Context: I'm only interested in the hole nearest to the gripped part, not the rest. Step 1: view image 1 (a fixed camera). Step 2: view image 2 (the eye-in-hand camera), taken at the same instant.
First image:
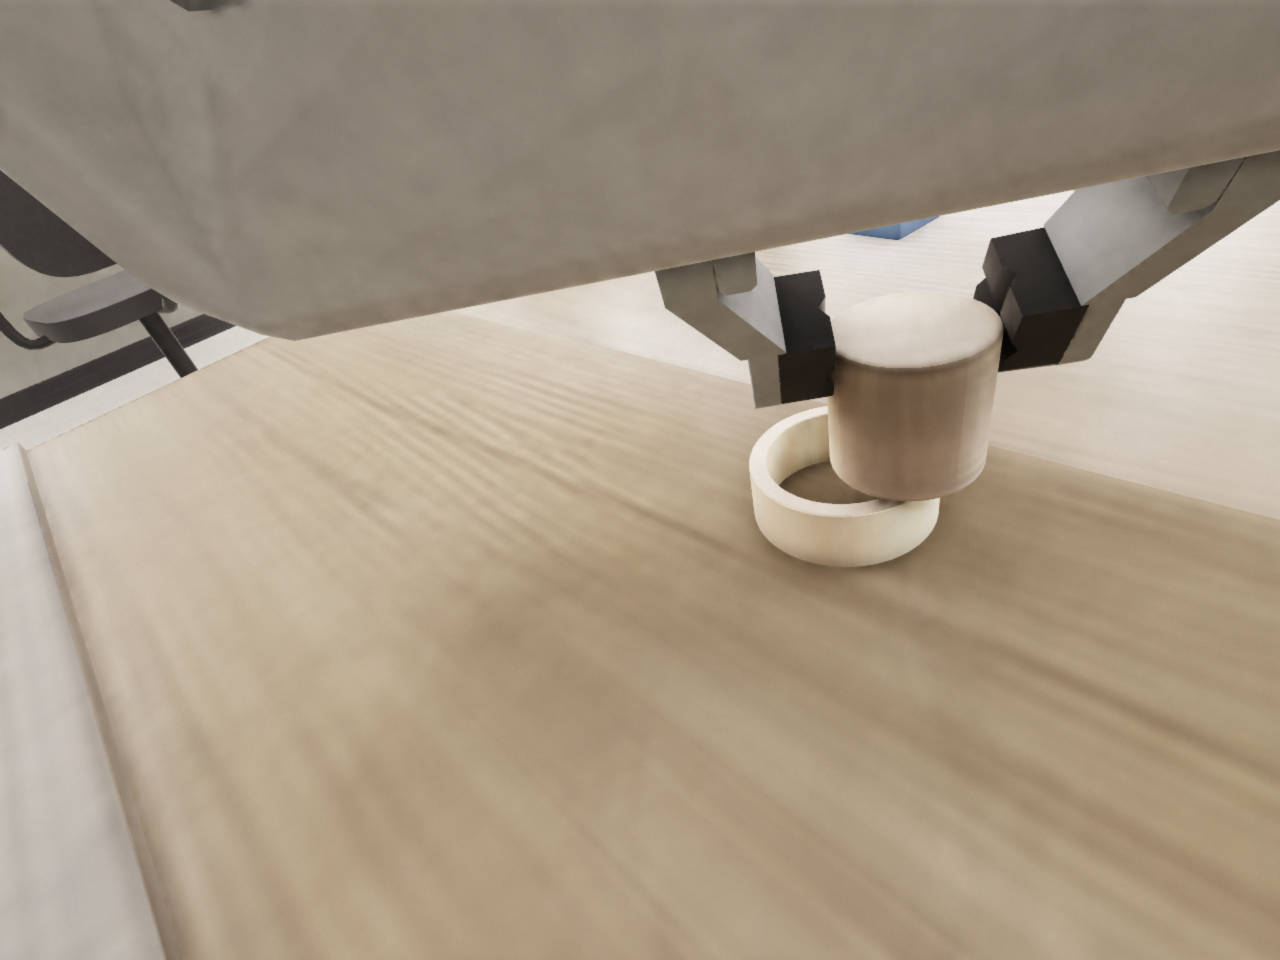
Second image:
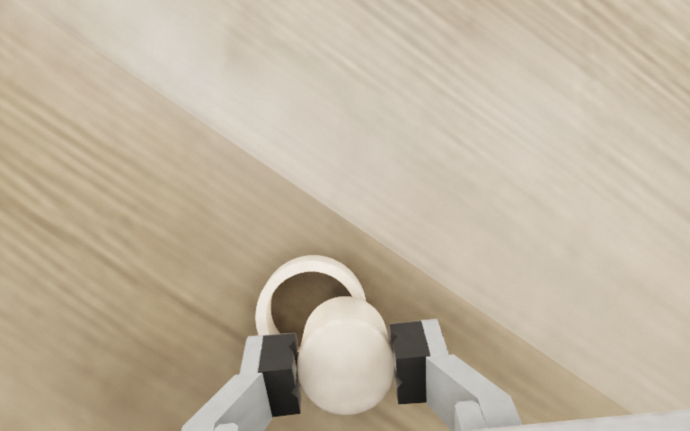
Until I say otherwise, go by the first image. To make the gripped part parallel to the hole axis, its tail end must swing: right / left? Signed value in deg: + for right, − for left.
0
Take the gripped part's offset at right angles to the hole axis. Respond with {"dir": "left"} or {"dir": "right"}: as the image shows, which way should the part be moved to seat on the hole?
{"dir": "left"}
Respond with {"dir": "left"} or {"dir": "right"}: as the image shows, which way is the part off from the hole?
{"dir": "right"}
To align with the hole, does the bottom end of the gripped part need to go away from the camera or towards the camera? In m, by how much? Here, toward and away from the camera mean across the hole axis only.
away, 0.0047 m
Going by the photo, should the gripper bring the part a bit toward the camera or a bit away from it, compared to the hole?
A bit away from the camera, 4.7 mm.
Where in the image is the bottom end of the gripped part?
(904, 456)
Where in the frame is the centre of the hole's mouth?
(841, 454)
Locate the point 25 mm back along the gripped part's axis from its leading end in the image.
(909, 345)
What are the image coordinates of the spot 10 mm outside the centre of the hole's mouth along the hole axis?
(840, 416)
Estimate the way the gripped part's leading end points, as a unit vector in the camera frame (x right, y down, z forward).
[0.21, 0.77, 0.60]
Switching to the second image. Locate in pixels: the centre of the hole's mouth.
(311, 317)
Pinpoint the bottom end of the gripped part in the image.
(345, 336)
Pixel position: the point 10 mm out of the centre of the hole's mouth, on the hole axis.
(309, 325)
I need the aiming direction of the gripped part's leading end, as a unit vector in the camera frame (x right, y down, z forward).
[-0.01, -0.08, 1.00]
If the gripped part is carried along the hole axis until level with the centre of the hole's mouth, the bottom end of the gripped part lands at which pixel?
(345, 333)
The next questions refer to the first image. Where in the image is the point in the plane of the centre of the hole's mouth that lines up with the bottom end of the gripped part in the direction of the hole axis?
(904, 467)
